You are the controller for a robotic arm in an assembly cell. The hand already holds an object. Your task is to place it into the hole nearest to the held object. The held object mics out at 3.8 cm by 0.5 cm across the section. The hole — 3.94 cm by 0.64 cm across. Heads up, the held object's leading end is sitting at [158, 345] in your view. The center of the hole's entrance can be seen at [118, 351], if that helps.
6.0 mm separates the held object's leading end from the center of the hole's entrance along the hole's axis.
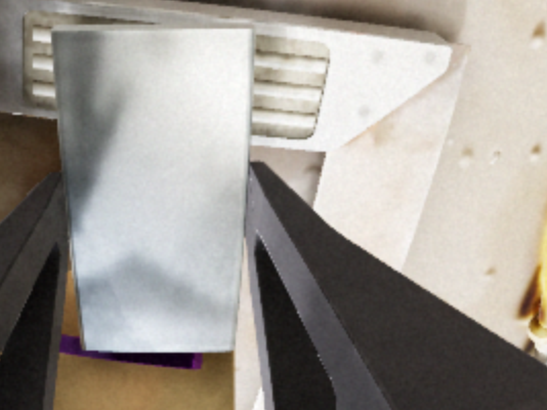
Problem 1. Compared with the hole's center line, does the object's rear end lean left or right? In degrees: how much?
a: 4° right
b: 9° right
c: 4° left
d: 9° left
c
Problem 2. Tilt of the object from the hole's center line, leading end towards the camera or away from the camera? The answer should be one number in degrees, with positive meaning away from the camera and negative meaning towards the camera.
1
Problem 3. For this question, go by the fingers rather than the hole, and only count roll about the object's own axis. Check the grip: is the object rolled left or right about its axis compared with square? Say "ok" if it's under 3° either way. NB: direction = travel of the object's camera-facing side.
ok
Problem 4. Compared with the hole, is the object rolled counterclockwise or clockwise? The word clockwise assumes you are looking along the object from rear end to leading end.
Counterclockwise
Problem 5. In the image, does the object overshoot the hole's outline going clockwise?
No.
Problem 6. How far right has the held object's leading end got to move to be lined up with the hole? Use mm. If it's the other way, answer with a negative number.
-9.9
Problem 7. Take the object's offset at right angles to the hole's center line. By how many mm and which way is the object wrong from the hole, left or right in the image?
9.9 mm right
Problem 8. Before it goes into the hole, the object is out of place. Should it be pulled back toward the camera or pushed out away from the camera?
Pushed out
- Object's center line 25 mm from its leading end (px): [156, 268]
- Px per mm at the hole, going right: 3.9
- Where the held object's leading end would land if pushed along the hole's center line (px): [156, 361]
